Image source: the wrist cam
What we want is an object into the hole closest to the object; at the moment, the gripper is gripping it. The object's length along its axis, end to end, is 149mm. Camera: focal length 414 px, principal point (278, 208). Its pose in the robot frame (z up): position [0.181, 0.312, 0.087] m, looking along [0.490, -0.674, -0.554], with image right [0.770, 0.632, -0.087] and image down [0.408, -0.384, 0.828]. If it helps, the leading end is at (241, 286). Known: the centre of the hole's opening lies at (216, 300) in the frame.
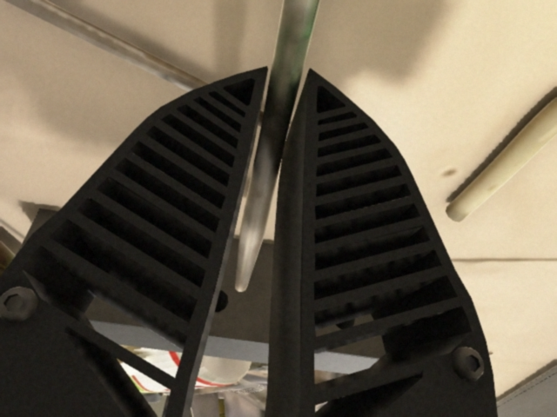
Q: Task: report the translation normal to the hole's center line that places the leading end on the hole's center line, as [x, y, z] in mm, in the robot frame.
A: [-6.7, -3.9, -4.4]
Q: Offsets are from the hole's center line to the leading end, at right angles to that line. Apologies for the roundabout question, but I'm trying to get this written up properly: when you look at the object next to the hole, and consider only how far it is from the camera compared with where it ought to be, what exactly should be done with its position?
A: Move it farther from the camera
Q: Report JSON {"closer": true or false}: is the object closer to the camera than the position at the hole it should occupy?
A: {"closer": true}
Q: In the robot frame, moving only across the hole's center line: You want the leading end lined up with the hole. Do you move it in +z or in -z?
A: -z
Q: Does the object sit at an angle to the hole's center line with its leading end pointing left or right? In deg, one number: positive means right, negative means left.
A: 0
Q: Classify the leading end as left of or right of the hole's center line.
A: right
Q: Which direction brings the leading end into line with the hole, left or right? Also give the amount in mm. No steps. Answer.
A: left, 7.7 mm
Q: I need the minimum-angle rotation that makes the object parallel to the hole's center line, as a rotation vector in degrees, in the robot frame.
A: [0, 0, 0]
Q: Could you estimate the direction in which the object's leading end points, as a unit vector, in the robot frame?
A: [0.50, -0.86, 0.00]
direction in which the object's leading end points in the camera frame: [-0.16, 0.54, 0.83]
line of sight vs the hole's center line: 20°
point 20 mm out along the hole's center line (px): (218, 280)
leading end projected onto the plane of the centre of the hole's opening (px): (234, 314)
